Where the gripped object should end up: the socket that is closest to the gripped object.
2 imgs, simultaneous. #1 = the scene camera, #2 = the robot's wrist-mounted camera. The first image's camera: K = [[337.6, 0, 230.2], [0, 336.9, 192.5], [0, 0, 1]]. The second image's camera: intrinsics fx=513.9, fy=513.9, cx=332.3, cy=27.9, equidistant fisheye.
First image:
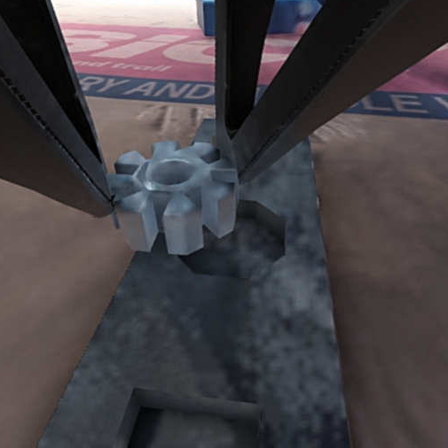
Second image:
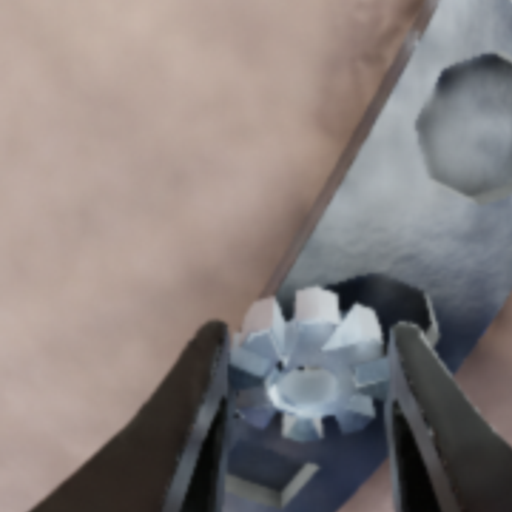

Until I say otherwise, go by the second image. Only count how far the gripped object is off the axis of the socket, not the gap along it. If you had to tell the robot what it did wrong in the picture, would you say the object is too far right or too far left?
I'd say it's too far left.

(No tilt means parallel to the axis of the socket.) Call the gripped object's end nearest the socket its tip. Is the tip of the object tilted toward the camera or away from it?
toward

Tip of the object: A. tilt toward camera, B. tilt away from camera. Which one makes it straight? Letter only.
B

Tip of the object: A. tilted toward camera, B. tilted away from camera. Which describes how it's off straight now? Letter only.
A

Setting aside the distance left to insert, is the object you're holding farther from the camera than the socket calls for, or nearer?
Nearer

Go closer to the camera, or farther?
Farther.

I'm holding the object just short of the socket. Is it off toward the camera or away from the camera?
It's off toward the camera.
